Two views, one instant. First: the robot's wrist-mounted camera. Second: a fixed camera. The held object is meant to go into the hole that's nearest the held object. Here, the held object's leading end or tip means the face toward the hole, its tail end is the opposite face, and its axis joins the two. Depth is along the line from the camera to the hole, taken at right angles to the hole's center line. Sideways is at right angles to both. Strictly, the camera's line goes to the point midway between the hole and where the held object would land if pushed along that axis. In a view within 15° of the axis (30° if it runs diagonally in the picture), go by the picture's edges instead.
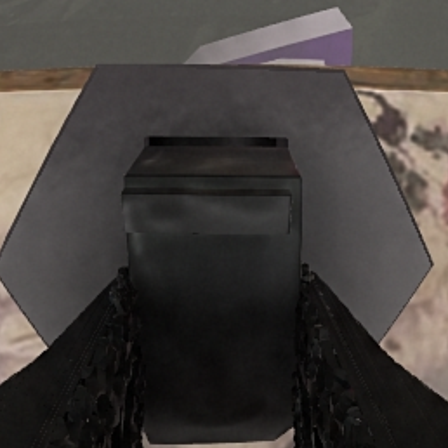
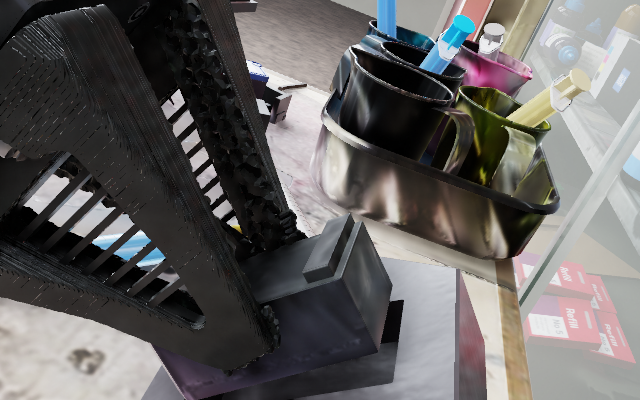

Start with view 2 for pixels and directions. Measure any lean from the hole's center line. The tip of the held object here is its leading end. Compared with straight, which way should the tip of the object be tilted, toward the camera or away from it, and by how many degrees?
Away from the camera, 6.9°
